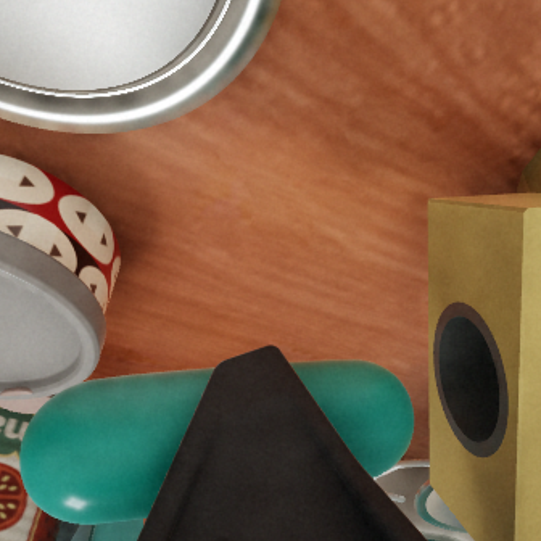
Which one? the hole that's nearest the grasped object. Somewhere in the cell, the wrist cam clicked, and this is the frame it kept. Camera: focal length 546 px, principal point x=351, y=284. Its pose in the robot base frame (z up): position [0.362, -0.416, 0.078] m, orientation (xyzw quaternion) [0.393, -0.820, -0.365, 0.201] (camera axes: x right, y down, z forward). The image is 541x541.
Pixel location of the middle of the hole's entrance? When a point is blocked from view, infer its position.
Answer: x=465, y=378
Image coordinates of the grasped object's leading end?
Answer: x=407, y=412
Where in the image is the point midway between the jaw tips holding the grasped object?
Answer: x=235, y=394
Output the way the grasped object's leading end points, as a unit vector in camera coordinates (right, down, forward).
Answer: [0.93, -0.03, 0.35]
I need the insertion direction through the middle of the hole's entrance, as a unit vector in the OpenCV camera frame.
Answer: [0.96, -0.09, 0.27]
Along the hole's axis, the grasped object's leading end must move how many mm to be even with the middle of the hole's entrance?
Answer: 15.5 mm
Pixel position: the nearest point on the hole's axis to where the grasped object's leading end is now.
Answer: x=402, y=388
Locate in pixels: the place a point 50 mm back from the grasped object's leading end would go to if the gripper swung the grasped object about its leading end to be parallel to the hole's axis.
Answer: x=165, y=453
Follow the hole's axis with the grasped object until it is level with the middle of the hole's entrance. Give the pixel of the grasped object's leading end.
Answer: x=471, y=401
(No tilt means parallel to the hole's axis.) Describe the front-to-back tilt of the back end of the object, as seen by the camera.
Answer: Leaning toward the camera
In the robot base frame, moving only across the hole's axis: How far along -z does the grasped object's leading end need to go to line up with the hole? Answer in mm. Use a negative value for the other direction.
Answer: 4.7
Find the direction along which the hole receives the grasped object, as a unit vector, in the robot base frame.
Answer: [-0.70, -0.68, -0.21]
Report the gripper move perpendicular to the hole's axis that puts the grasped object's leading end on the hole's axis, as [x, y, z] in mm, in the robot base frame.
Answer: [2.1, -0.7, -4.7]
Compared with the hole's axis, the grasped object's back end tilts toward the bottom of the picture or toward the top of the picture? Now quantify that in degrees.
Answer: up, 2.5°
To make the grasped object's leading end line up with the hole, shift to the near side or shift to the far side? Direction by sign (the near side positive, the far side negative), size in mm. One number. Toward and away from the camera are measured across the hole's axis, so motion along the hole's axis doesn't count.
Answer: -0.4
